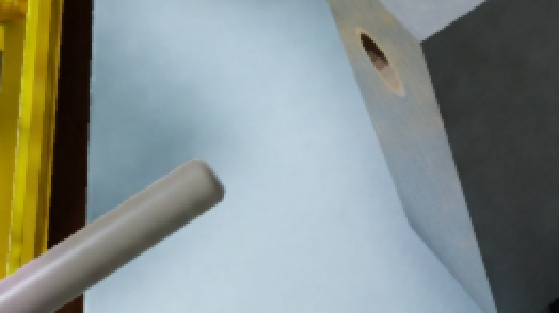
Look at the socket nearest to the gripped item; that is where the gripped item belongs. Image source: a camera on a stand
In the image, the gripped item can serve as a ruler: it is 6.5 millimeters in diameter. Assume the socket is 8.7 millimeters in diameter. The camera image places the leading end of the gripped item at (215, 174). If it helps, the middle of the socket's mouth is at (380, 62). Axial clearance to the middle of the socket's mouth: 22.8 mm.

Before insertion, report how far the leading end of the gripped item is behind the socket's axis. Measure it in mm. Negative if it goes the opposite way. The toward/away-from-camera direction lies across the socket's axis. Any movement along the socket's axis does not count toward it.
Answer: 8.7
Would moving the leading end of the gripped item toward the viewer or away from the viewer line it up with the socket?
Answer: toward
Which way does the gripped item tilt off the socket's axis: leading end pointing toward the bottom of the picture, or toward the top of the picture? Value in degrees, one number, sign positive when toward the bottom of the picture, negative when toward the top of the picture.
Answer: -0.4
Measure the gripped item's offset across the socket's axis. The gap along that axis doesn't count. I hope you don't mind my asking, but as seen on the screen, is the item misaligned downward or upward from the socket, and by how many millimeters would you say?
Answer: Downward, 0.8 mm
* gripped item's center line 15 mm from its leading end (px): (102, 248)
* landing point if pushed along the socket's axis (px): (372, 74)
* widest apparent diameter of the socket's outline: 69 px
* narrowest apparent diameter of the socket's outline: 14 px
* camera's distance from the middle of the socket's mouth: 15.2 cm
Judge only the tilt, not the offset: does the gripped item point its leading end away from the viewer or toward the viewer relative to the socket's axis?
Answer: toward
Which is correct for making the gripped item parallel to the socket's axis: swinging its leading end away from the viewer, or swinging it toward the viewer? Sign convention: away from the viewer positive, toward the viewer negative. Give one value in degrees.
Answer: 7.4
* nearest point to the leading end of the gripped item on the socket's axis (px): (215, 166)
